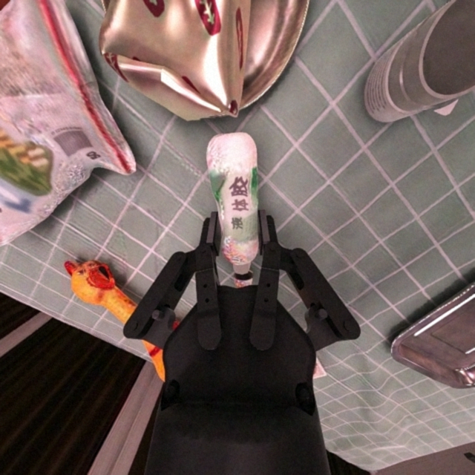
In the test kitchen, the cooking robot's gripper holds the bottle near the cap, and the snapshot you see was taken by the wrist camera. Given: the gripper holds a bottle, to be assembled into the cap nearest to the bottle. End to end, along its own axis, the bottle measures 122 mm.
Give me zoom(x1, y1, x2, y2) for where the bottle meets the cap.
zoom(190, 220, 290, 320)
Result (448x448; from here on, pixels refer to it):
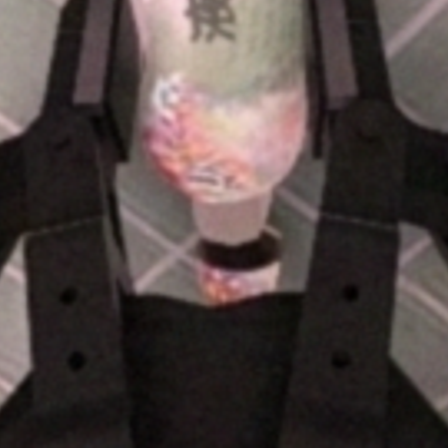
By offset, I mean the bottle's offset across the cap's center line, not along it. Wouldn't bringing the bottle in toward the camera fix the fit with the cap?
No
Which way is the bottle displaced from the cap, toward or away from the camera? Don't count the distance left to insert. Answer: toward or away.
toward
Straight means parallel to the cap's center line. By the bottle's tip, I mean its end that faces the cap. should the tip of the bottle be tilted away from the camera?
no
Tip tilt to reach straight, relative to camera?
3.7° toward the camera.
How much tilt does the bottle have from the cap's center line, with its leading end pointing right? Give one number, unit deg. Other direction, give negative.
3.6
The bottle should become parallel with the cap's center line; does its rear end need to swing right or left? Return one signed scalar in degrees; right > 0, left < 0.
3.6
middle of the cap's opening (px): (240,246)
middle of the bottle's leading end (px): (233,220)
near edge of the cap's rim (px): (240,271)
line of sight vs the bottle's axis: 52.0°
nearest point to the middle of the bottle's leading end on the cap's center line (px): (239,199)
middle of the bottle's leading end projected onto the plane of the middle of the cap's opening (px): (234,268)
